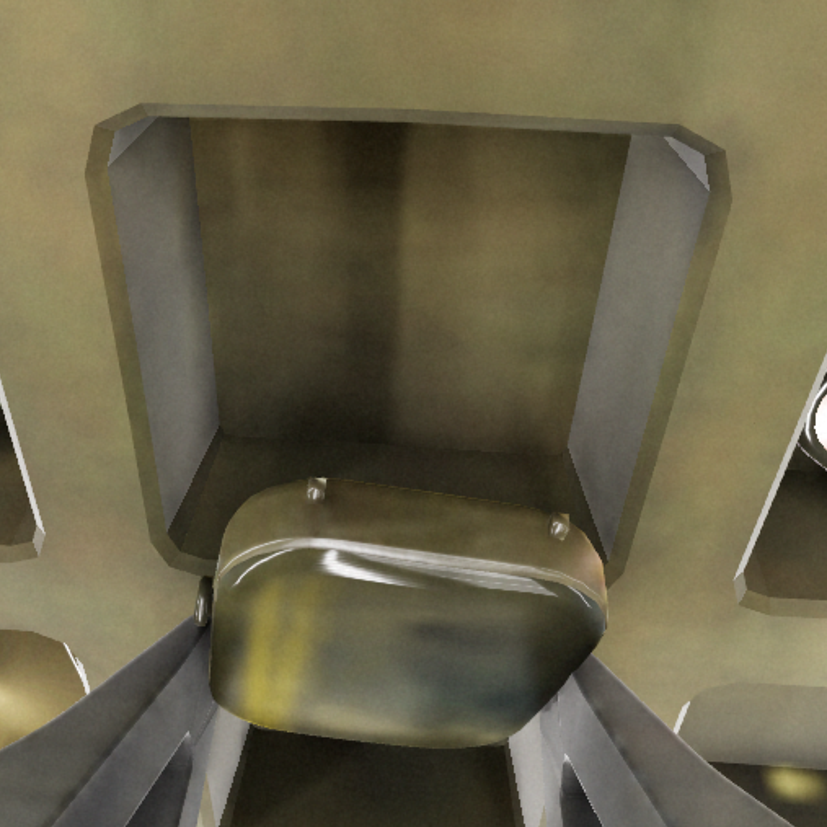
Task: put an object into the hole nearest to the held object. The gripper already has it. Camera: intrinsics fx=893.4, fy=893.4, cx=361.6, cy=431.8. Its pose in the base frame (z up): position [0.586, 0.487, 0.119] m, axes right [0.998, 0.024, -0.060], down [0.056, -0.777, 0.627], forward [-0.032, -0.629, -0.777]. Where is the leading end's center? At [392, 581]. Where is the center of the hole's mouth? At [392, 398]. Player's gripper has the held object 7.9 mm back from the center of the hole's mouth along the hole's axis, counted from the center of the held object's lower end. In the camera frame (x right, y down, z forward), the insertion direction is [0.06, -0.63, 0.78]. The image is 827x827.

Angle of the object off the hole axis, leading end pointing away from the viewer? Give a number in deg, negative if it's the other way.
-13

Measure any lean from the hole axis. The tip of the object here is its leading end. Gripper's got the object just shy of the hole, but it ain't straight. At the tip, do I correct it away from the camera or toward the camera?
Away

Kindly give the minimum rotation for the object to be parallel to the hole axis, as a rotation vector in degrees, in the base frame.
[-13, 0, 0]

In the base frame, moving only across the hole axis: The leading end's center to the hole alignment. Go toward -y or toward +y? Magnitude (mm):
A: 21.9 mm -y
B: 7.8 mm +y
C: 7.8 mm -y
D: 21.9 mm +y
D

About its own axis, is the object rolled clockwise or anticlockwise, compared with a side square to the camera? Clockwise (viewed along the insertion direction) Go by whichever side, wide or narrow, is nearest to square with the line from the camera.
Clockwise

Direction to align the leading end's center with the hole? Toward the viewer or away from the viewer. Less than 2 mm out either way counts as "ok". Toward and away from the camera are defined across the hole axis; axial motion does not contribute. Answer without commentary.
Toward

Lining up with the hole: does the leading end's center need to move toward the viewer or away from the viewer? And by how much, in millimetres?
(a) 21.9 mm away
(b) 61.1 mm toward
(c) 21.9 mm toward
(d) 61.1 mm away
c

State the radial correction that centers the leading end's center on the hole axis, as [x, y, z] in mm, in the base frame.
[-1.1, 21.9, 0.0]

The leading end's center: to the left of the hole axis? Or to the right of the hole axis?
Right

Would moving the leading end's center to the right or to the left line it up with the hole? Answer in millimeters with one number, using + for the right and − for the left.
-1.0
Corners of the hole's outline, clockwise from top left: [73, 98], [752, 128], [609, 603], [158, 575]
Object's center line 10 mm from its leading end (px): [388, 658]
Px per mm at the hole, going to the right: 8.8
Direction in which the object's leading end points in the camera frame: [0.06, -0.79, 0.61]
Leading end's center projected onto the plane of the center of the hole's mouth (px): [394, 534]
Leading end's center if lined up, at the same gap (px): [390, 442]
